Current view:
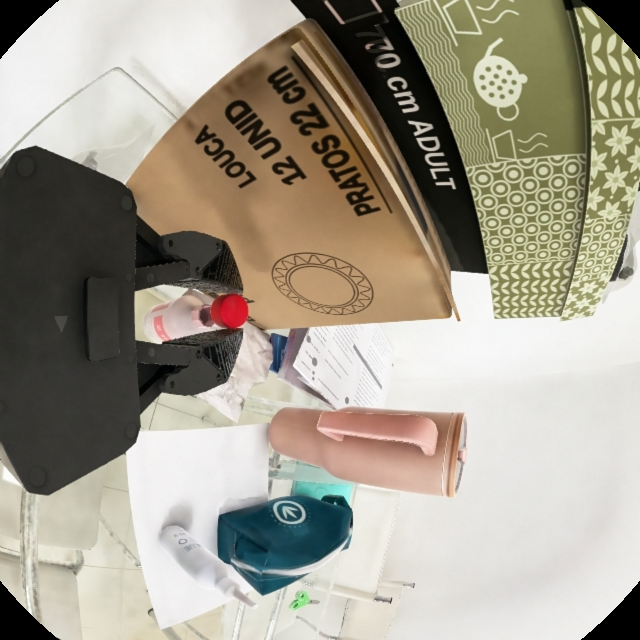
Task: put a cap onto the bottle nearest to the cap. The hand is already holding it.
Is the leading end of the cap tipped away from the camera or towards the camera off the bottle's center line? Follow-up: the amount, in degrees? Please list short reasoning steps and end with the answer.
If it were straight, the cap would be seen about 36° from end-on
It's seen about 30° from end-on
Its back end leans 36 - 30 = 6° towards the camera, so its leading end points away from the camera
Answer: Away, 6°
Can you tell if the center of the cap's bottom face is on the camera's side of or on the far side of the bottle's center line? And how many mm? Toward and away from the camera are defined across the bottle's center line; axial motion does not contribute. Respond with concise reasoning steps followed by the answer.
Leading end at (224, 311), bottle at (208, 315)
Gap along the axis ≈ 26.0 mm
Pushed straight on, it lands at (205, 314)
Its miss has a component of 2.5 px towards the camera
Scale that way ≈ 1.05 px/mm
Offset = 2.5 / 1.05 = 2.4 mm
Answer: Camera's side, 2.4 mm
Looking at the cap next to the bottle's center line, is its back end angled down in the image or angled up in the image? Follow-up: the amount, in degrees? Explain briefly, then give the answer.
Leading end at (224, 311)
10 mm back along its center line: (231, 311)
If it were straight, that would be at (232, 310)
The difference has a component of 0.9 px down in the image
At about 1.46 px/mm, that's 0.9 / 1.46 = 0.6 mm
Its back end leans asin(0.6 / 10) = 3° that way, so its leading end points up in the image
Answer: Down, 3°
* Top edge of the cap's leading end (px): (222, 294)
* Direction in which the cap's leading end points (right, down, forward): [-0.76, 0.00, 0.65]
